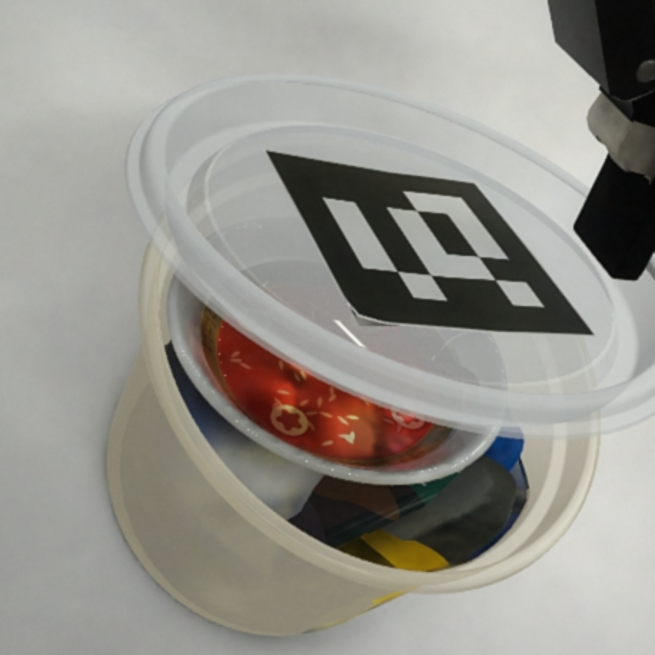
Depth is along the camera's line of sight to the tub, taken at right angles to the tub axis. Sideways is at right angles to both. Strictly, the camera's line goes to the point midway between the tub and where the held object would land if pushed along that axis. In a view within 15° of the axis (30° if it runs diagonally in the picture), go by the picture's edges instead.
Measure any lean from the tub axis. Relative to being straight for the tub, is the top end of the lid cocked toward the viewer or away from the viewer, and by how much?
Away from the viewer, 12.0°
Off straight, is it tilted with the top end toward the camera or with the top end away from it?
Top away
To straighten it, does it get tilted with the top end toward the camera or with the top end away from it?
Top toward
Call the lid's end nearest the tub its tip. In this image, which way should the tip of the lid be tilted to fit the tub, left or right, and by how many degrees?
Left, 15.2 degrees
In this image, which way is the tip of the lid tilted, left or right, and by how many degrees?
Right, 15.2 degrees
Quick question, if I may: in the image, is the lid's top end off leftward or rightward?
It is off 15.2° leftward.
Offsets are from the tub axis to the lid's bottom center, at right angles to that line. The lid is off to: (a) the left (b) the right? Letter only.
a
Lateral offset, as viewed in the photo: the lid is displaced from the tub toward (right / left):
Left
